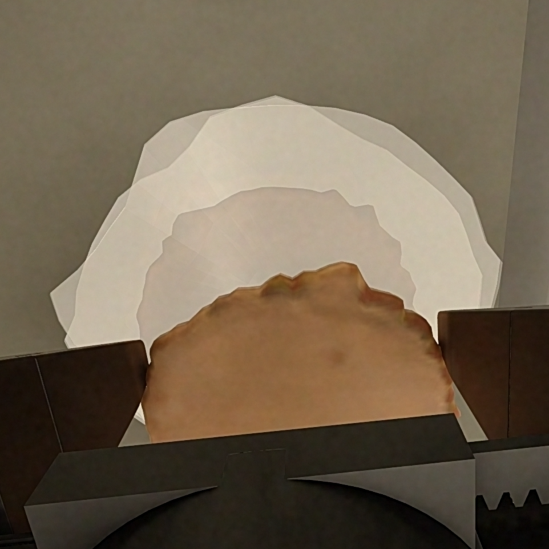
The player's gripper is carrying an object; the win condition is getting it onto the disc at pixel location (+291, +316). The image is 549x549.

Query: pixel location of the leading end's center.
(298, 402)

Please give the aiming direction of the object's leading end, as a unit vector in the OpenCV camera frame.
[-0.08, -0.55, 0.83]

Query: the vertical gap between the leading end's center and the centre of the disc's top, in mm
22 mm

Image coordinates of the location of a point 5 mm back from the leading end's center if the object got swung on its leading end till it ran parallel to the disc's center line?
(300, 414)

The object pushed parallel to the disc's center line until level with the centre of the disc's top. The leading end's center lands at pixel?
(290, 358)

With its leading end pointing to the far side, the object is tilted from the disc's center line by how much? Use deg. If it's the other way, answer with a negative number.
1

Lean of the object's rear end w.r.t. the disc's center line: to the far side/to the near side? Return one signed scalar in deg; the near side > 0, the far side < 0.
1

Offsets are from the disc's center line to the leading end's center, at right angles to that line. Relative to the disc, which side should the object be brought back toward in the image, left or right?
Right

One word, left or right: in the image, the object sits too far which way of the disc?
left

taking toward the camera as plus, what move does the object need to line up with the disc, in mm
+16 mm

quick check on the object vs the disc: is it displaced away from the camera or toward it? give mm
away from the camera, 16 mm

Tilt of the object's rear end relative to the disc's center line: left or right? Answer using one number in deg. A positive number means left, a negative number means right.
6

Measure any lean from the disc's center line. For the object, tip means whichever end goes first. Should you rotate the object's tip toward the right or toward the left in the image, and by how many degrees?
Toward the left, 6°
